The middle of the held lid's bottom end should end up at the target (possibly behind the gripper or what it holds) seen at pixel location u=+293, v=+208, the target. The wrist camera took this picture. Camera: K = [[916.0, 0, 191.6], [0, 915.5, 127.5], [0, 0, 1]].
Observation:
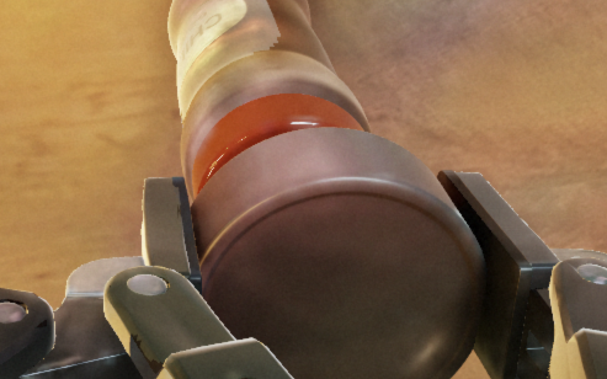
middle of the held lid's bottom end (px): [315, 252]
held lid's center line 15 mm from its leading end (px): [333, 301]
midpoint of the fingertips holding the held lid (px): [304, 216]
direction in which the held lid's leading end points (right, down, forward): [-0.07, -0.42, 0.91]
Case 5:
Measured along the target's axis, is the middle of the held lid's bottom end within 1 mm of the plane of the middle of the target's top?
no
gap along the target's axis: 28 mm
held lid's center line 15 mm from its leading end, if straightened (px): [332, 307]
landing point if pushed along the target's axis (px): [291, 170]
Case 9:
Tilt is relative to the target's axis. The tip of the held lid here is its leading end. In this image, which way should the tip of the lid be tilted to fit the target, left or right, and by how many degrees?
Right, 2 degrees
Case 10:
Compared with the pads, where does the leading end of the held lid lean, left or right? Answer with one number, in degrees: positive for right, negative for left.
0
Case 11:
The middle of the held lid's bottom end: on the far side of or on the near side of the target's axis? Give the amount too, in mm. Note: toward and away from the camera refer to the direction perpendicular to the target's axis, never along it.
near side, 9 mm
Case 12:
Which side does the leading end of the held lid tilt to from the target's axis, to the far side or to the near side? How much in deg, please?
far side, 4°
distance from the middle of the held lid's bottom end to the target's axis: 9 mm
